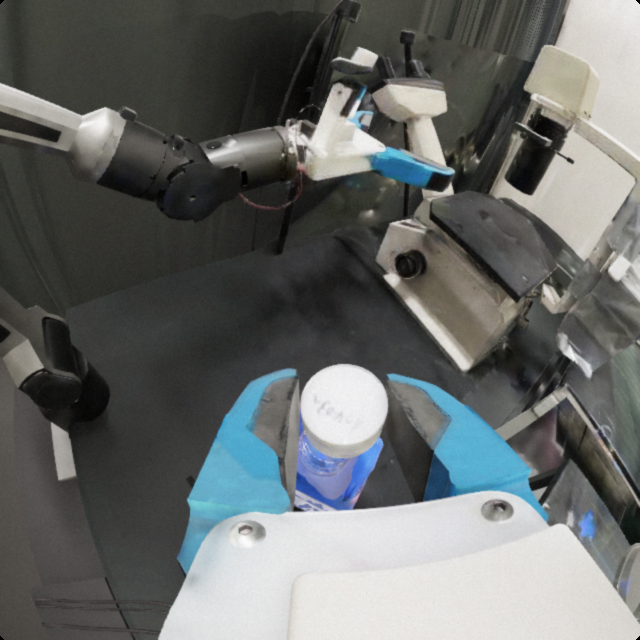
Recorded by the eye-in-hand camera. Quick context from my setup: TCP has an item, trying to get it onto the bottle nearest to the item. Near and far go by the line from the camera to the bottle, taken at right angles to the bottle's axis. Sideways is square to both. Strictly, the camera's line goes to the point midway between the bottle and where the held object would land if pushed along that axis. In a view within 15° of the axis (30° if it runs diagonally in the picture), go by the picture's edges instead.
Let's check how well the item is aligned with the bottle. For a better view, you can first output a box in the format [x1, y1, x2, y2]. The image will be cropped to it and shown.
[300, 360, 440, 500]
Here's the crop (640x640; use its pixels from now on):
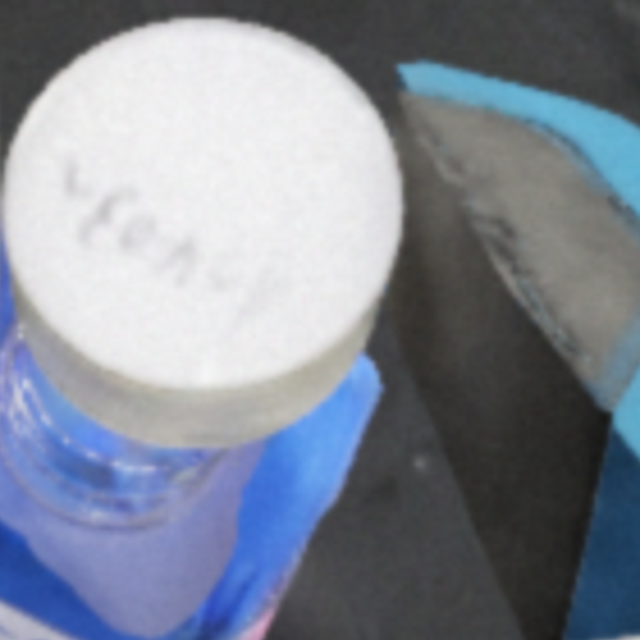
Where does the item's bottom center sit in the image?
[197, 269]
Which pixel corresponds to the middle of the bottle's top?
[143, 352]
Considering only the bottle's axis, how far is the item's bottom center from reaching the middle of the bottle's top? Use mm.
33 mm
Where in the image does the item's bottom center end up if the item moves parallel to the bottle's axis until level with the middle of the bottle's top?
[143, 352]
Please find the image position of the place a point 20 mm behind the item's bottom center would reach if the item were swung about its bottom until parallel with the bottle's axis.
[239, 202]
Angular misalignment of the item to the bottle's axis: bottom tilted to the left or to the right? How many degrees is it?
right, 8°
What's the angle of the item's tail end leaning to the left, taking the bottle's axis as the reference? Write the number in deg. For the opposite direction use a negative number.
+8
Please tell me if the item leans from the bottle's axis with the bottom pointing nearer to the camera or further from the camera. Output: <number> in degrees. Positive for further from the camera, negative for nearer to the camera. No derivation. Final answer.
+7
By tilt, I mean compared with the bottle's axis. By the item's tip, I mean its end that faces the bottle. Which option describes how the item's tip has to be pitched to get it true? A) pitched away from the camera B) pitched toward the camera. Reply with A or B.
B
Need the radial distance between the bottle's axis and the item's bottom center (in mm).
0 mm
